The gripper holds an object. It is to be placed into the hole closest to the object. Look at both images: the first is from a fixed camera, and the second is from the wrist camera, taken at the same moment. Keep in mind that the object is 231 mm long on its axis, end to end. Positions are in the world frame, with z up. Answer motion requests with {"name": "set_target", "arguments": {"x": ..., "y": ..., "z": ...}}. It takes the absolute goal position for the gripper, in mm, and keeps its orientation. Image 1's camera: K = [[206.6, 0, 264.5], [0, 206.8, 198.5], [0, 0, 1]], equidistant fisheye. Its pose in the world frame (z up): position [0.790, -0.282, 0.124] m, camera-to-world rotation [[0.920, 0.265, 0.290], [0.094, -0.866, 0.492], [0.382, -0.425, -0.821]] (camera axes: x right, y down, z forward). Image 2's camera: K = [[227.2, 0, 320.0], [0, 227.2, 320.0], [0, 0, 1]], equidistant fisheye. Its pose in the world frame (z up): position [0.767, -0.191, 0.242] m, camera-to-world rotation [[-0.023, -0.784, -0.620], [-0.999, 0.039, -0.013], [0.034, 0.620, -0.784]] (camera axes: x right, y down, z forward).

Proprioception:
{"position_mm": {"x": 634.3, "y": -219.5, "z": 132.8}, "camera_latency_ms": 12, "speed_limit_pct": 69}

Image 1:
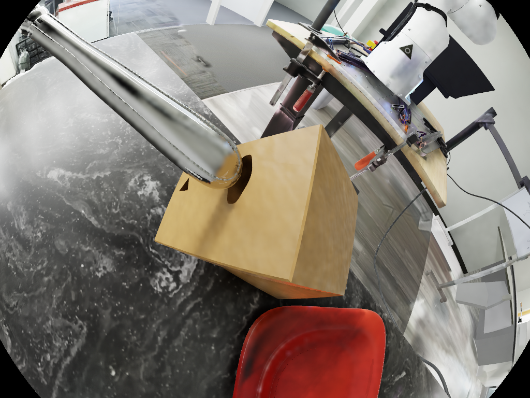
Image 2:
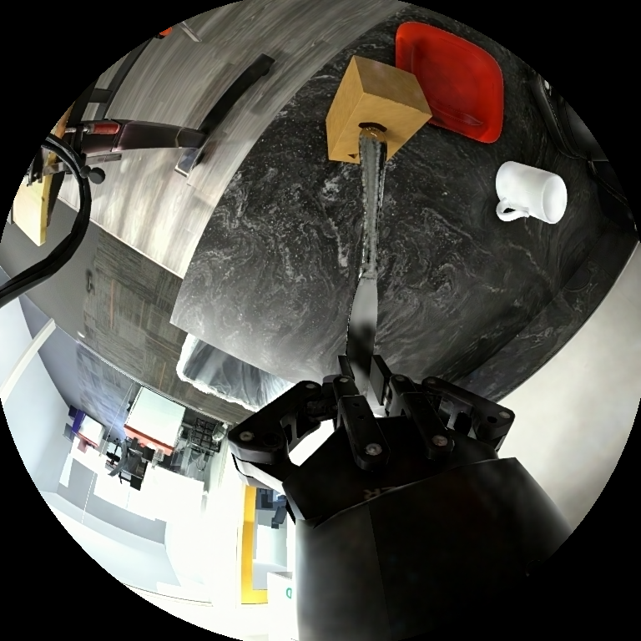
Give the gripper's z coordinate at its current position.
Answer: 132.8

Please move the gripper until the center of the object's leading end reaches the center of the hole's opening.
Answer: {"name": "set_target", "arguments": {"x": 635.0, "y": -219.6, "z": 132.4}}
